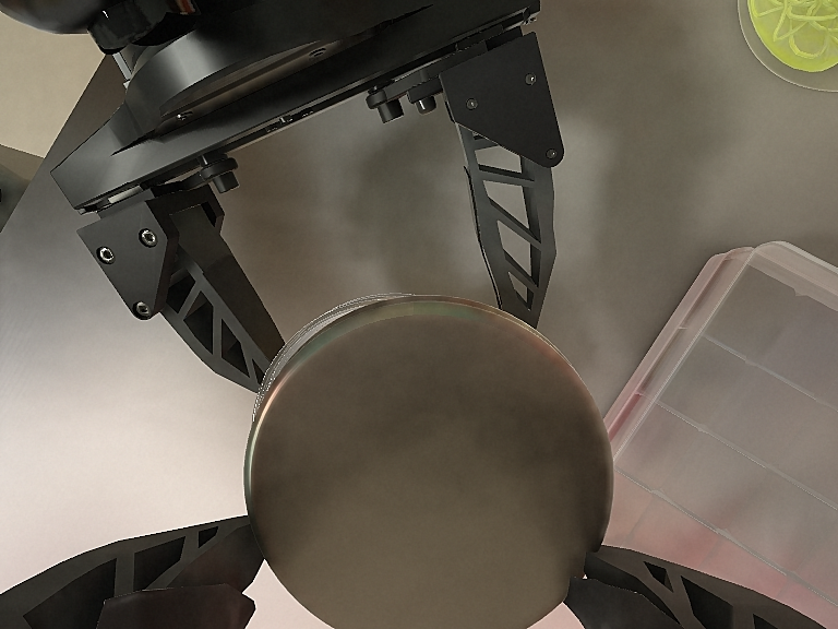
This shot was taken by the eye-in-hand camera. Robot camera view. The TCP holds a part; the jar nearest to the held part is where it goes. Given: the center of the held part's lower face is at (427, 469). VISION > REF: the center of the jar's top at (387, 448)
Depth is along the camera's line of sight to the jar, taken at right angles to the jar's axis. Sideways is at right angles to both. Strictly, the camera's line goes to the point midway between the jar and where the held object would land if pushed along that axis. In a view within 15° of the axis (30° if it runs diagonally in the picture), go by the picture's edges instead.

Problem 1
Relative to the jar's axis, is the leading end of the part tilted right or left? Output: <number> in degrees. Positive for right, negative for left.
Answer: -10
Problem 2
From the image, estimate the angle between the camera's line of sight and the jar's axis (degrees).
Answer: 24°
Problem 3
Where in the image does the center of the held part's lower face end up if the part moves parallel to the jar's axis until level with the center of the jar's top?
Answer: (434, 451)
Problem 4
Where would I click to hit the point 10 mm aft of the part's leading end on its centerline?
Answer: (427, 490)
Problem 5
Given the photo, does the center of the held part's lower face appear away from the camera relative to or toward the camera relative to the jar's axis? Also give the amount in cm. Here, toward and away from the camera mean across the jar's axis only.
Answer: toward, 0.64 cm
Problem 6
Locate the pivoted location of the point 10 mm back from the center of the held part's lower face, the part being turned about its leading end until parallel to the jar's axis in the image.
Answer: (420, 486)
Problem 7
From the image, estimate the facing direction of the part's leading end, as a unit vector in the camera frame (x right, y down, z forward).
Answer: [0.02, -0.13, 0.99]
